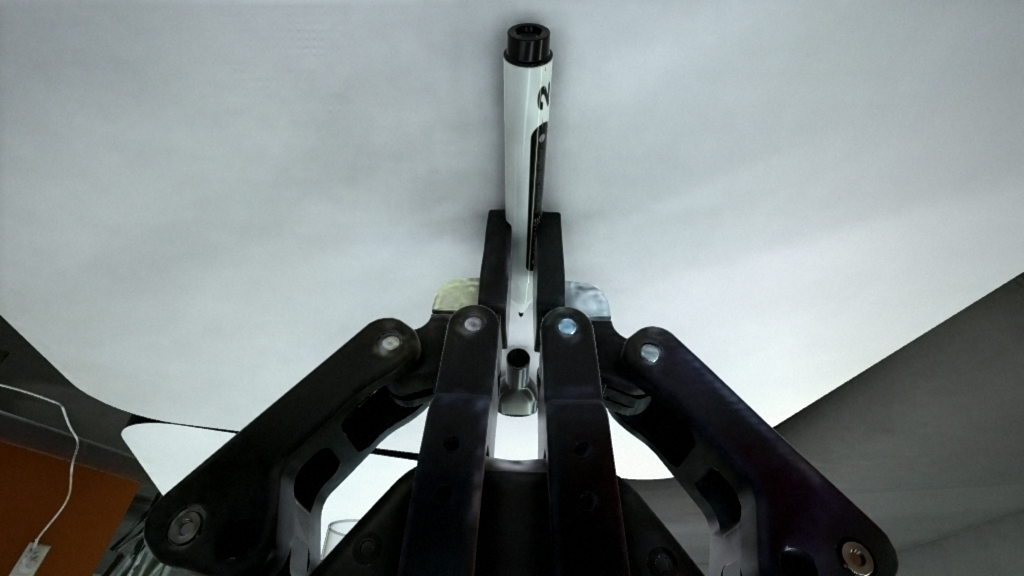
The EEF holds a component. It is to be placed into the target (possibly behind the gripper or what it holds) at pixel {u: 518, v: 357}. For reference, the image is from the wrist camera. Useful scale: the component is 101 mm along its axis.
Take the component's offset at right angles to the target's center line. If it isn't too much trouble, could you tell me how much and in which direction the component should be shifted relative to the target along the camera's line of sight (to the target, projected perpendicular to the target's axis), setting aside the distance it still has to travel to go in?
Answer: 2 mm toward the camera
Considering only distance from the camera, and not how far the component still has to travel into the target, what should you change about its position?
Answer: Move it closer to the camera
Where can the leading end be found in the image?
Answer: (520, 317)
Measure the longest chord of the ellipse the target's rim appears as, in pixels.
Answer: 21 px
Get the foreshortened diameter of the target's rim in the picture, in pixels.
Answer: 18 px
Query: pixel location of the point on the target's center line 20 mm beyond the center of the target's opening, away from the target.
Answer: (519, 329)
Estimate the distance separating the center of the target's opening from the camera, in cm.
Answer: 19.3 cm
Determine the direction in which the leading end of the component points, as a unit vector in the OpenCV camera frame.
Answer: [0.00, 0.64, 0.77]
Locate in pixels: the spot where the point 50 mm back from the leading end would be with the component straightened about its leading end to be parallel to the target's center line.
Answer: (525, 215)
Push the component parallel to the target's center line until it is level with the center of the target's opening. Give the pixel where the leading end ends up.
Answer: (519, 353)
